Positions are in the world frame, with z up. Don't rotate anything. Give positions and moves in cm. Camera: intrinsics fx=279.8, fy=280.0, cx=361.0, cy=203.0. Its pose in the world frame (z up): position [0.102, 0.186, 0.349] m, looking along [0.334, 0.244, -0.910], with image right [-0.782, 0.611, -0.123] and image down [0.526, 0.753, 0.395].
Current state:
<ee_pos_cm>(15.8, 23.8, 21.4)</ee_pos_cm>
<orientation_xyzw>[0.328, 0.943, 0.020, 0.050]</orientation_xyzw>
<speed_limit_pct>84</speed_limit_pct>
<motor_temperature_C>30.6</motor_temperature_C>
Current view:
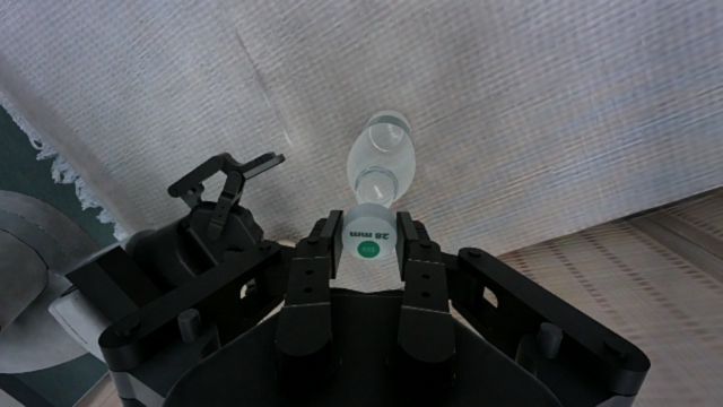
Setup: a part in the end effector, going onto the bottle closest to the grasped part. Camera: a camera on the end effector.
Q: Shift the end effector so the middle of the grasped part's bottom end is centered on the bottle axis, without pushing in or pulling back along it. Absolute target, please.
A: (15.5, 23.4, 21.4)
